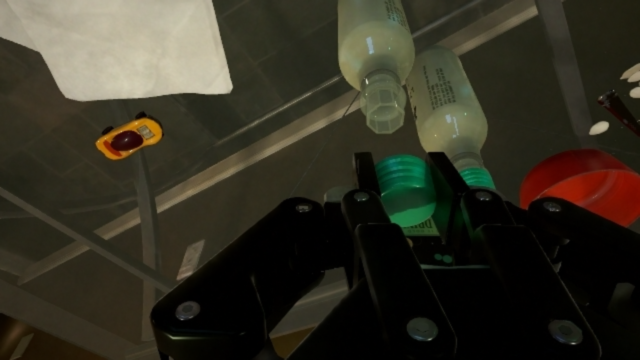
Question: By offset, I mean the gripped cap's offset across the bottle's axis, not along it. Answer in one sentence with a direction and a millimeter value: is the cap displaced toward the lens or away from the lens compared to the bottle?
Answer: It is displaced 7 mm toward the lens.

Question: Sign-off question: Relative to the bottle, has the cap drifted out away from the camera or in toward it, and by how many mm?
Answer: In toward the camera, 7 mm

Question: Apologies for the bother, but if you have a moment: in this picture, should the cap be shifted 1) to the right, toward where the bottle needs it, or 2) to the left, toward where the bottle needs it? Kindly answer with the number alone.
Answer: 2
